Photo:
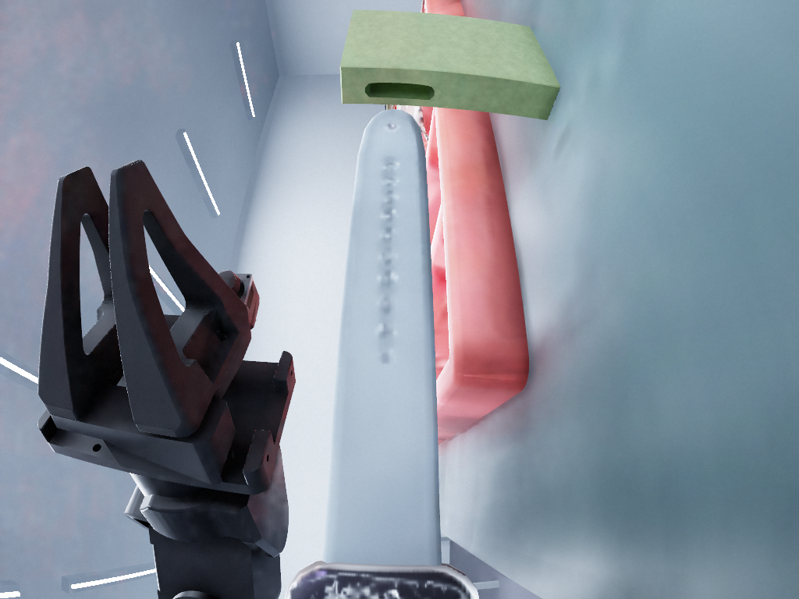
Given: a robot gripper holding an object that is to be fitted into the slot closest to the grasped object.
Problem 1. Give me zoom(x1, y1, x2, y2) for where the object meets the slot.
zoom(280, 50, 530, 300)
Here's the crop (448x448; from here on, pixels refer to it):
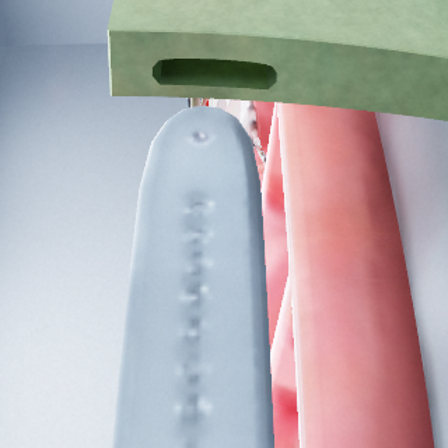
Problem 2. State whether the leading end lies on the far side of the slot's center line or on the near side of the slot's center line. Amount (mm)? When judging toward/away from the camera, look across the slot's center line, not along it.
3.4 mm to the far side
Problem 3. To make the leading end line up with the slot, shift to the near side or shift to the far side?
near side
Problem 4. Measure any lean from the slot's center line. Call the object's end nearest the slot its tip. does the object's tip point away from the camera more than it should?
yes
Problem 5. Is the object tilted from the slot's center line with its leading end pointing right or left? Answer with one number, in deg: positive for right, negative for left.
0
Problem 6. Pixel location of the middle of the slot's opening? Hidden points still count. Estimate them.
(214, 73)
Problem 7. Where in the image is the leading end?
(202, 110)
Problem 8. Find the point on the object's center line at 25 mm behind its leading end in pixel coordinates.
(199, 190)
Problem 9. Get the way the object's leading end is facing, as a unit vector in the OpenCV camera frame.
[0.01, -0.86, 0.51]
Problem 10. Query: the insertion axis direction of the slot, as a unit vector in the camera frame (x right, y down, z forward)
[0.00, -0.89, 0.45]
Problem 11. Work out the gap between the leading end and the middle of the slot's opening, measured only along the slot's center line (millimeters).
8.4
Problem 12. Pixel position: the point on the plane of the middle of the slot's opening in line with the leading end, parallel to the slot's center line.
(203, 86)
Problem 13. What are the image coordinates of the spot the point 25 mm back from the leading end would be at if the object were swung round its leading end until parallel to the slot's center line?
(200, 197)
